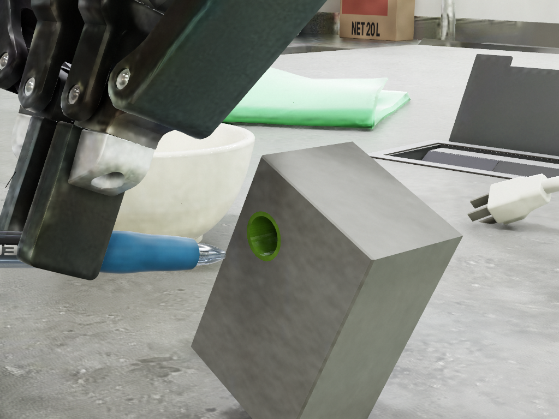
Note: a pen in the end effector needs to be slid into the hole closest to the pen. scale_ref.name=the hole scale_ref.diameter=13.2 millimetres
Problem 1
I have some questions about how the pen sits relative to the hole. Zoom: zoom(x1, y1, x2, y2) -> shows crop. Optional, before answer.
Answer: zoom(90, 130, 290, 330)
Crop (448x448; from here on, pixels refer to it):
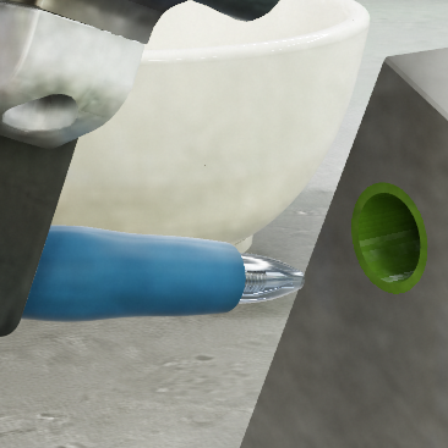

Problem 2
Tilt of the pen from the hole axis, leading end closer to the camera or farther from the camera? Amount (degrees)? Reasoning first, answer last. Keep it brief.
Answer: If it were straight, the pen would be seen about 52° from end-on
It's seen about 49° from end-on
Its tail end leans 52 - 49 = 3° closer to the camera, so its leading end points farther from the camera
Answer: Farther, 3°

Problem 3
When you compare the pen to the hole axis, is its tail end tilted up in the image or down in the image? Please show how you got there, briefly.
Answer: Leading end at (297, 278)
30 mm back along its center line: (121, 274)
If it were straight, that would be at (119, 319)
The difference has a component of 43.9 px up in the image
At about 7.76 px/mm, that's 43.9 / 7.76 = 5.7 mm
Its tail end leans asin(5.7 / 30) = 11° that way, so its leading end points down in the image
Answer: Up

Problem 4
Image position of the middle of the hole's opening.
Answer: (388, 238)

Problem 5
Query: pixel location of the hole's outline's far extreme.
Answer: (359, 244)

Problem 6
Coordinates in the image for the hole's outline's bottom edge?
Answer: (399, 283)

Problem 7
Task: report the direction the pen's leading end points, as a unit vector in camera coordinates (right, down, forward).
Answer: [0.72, 0.05, 0.70]

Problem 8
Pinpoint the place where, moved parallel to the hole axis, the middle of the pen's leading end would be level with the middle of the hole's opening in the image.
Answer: (392, 256)
